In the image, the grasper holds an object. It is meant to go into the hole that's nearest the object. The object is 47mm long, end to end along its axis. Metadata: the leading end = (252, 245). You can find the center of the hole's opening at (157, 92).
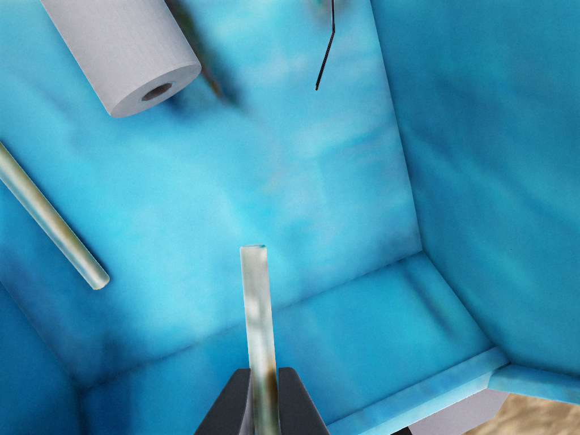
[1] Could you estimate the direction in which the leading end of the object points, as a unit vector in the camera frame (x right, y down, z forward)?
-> [-0.08, -0.99, -0.08]

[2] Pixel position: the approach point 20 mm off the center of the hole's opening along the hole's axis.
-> (214, 189)

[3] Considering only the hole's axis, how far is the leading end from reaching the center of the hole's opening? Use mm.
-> 33 mm

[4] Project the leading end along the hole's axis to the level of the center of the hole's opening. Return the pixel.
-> (164, 95)

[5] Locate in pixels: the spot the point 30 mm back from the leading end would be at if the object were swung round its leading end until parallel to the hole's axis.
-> (328, 373)

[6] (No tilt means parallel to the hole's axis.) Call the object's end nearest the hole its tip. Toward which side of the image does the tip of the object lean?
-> Right

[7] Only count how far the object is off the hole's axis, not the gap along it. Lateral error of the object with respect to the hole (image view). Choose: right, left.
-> Right

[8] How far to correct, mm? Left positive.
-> 1 mm

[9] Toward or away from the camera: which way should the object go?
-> Toward the camera

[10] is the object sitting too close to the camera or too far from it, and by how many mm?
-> too far from the camera, 5 mm
